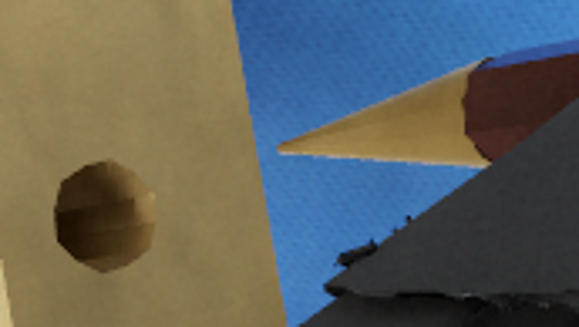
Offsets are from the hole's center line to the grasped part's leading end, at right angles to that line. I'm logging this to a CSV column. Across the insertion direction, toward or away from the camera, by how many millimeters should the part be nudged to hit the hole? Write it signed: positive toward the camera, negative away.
1.6

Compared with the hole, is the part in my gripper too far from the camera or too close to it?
It's too far from the camera.

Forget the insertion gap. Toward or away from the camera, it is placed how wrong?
Too far away from the camera

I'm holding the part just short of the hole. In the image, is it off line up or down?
up

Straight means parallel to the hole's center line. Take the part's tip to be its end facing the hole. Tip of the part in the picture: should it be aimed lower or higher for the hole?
lower
